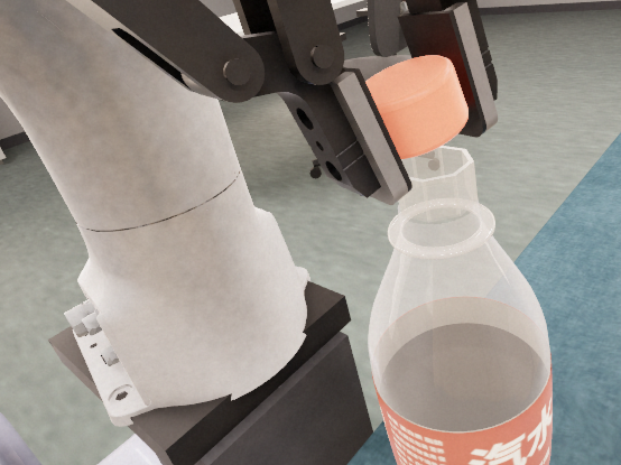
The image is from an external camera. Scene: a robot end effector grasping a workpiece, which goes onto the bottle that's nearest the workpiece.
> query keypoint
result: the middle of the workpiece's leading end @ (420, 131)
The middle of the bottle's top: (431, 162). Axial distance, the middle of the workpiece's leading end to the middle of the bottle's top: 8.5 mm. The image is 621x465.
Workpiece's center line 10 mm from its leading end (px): (407, 101)
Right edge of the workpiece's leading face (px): (469, 114)
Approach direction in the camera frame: [0.16, 0.87, 0.46]
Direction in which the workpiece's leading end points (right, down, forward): [0.37, 0.77, 0.51]
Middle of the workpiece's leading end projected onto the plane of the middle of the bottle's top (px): (424, 159)
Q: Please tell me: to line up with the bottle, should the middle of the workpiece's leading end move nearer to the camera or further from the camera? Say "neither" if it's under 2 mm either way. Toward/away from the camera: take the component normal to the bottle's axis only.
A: Nearer
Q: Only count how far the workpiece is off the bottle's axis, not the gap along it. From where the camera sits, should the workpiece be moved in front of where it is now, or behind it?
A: in front
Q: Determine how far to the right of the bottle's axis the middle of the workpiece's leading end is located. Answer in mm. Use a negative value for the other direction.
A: -2
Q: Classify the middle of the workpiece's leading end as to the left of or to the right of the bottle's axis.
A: Left
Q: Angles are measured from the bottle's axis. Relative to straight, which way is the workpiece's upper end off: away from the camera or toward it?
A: Its upper end is off toward the camera.
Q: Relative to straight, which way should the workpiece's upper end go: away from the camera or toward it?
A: Its upper end should go away from the camera.
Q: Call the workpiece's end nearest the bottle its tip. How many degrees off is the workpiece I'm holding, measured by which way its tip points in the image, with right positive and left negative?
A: 13°
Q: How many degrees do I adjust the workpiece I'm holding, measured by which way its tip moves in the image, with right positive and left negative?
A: -13°
